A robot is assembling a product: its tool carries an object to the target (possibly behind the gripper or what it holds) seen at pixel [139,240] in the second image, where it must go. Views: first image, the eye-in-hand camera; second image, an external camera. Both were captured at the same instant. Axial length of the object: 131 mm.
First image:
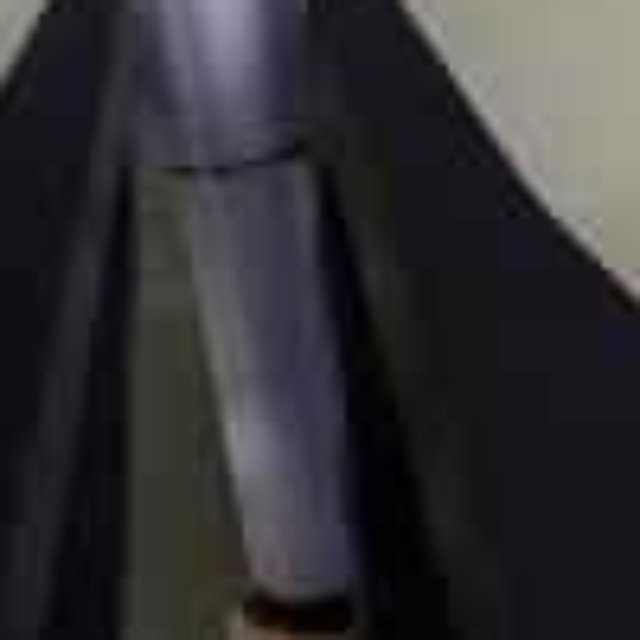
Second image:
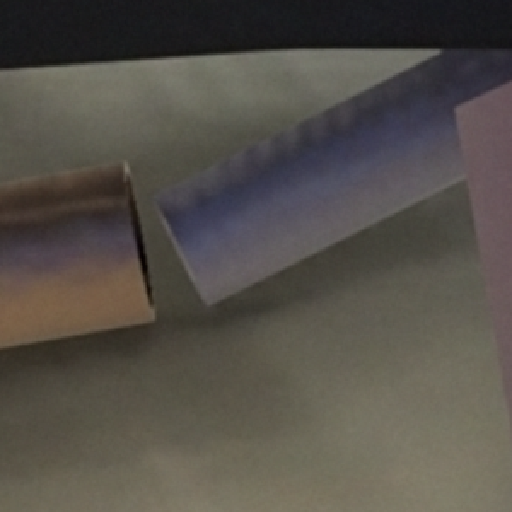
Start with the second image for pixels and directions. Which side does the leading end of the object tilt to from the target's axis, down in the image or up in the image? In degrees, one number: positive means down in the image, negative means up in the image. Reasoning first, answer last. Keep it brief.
Leading end at (179, 251)
20 mm back along its center line: (401, 142)
If it were straight, that would be at (424, 207)
The difference has a component of 69.1 px up in the image
At about 12.43 px/mm, that's 69.1 / 12.43 = 5.6 mm
Its back end leans asin(5.6 / 20) = 16° that way, so its leading end points down in the image
So: +16
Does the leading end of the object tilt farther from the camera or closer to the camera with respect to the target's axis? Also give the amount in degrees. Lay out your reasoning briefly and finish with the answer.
If it were straight, the object would be seen about 87° from end-on
It's seen about 92° from end-on
Its back end leans 92 - 87 = 5° farther from the camera, so its leading end points closer to the camera
So: closer, 5°
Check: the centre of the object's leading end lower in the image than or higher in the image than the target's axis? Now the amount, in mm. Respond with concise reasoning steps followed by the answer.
Leading end at (179, 251), target at (139, 240)
Gap along the axis ≈ 2.9 mm
Pushed straight in, it lands at (143, 258)
Its miss has a component of 17.8 px down in the image
Scale that way ≈ 12.37 px/mm
Offset = 17.8 / 12.37 = 1.4 mm
So: lower, 1.4 mm
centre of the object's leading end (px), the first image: (311, 564)
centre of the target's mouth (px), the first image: (311, 606)
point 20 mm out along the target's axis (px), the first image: (317, 366)
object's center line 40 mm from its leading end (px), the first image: (228, 113)
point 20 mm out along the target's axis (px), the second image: (385, 196)
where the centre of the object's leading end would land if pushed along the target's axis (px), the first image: (310, 599)
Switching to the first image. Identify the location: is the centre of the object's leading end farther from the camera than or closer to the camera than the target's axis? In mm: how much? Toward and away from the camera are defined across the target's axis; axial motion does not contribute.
farther, 1.6 mm
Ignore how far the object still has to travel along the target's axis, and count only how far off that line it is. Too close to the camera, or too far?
Too far.
